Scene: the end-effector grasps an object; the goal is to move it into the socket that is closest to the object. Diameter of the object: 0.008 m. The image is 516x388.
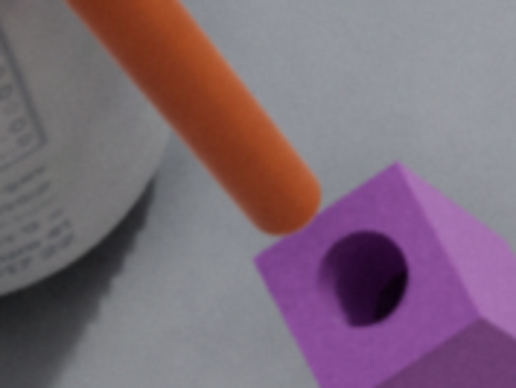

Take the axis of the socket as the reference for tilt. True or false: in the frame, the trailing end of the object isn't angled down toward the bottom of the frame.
True
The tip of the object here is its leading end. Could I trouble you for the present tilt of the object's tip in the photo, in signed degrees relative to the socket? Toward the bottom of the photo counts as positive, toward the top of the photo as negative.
+13.3°
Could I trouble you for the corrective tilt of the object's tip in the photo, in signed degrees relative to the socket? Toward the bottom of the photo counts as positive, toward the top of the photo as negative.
-13.3°
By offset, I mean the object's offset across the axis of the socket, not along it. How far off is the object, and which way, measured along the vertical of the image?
3.1 mm toward the top
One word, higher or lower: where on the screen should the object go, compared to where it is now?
lower
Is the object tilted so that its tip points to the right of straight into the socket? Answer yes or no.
no
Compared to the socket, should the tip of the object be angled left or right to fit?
Right.
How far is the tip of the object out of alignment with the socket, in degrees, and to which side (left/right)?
1.6 degrees, left
